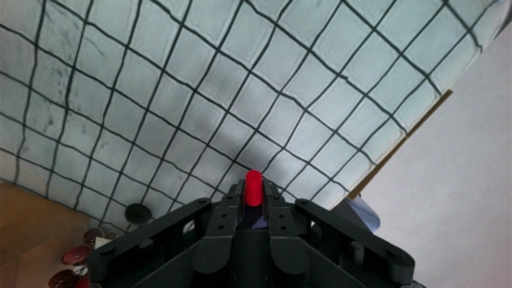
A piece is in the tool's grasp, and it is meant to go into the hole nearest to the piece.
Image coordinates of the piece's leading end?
[254, 199]

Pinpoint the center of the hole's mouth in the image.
[254, 202]

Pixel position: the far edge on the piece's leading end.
[253, 193]

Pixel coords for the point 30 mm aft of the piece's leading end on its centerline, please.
[253, 179]

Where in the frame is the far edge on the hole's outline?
[254, 196]

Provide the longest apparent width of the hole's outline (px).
18 px

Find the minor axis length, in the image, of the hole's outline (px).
12 px

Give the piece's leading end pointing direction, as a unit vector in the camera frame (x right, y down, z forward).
[0.00, 0.82, 0.57]

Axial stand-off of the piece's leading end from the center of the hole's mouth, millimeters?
5.5 mm

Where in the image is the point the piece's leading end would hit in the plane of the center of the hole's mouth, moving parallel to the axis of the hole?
[254, 203]

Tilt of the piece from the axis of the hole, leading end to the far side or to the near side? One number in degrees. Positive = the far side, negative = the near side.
16

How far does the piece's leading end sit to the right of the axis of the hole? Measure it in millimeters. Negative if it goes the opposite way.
-0.8

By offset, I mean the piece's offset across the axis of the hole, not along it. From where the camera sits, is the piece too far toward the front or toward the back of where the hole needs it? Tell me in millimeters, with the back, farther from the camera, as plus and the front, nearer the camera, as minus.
-2.8 mm

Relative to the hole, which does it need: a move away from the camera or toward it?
away
